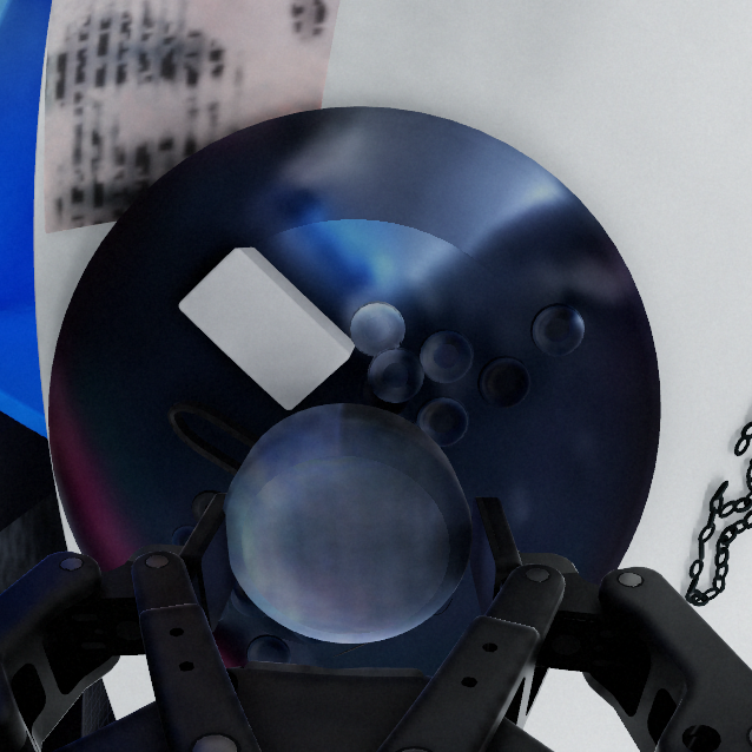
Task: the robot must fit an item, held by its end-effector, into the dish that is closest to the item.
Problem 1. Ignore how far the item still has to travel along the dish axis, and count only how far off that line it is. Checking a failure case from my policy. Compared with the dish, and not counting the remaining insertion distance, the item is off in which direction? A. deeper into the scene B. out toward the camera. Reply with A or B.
B
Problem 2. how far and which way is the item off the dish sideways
5 mm right
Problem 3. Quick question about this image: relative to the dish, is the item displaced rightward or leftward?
It's displaced rightward.
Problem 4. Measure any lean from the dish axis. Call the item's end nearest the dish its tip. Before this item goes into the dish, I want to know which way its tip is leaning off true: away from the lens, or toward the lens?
Away from the lens
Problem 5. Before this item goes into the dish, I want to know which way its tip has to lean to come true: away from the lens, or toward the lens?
Toward the lens
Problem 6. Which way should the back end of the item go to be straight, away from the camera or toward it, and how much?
Away from the camera, 2 degrees.
